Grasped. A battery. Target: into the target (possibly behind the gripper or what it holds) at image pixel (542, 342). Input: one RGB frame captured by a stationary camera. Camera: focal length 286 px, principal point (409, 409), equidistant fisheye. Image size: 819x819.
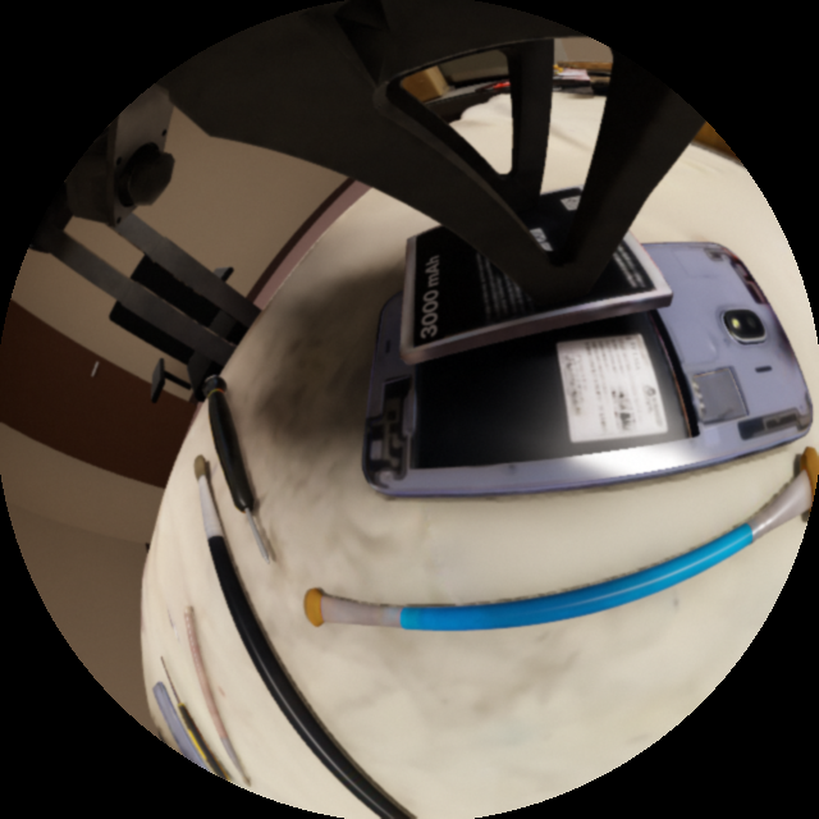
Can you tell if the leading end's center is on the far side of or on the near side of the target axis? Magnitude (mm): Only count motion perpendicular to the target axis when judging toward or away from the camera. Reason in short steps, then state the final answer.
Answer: Leading end at (516, 259), target at (542, 342)
Gap along the axis ≈ 7.0 mm
Pushed straight in, it lands at (520, 274)
Its miss has a component of 69.8 px to the far side
Scale that way ≈ 2.38 px/mm
Offset = 69.8 / 2.38 = 29.3 mm
So: 29.3 mm to the far side
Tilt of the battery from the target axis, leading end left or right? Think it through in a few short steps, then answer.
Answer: Leading end at (516, 259)
10 mm back along its center line: (508, 235)
If it were straight, that would be at (510, 235)
The difference has a component of 2.0 px left
At about 3.22 px/mm, that's 2.0 / 3.22 = 0.6 mm
Its tail end leans asin(0.6 / 10) = 3° that way, so its leading end points right
So: Right
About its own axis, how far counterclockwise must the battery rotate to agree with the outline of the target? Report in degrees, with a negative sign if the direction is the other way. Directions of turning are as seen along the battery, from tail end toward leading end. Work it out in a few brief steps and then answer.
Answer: Across its leading end, its midline runs from (410, 294) to (625, 236)
Matched to the target, that would run from (410, 292) to (627, 237)
So it's rolled about 2° counterclockwise
So: -2
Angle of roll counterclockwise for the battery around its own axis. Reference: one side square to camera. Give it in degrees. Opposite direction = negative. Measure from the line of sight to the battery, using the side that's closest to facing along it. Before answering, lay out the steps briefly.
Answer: Across its leading end, its midline runs from (410, 294) to (625, 236)
Square to the camera, that would run from (410, 292) to (626, 237)
So it's rolled about 1° counterclockwise
So: 1
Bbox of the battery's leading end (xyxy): [407, 193, 671, 366]
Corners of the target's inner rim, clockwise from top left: (418, 292), (625, 252), (701, 437), (409, 470)
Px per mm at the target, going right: 3.4
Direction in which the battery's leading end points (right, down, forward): [0.50, 0.35, 0.79]
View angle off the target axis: 34°
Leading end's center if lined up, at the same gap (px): (540, 327)
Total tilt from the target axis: 4°
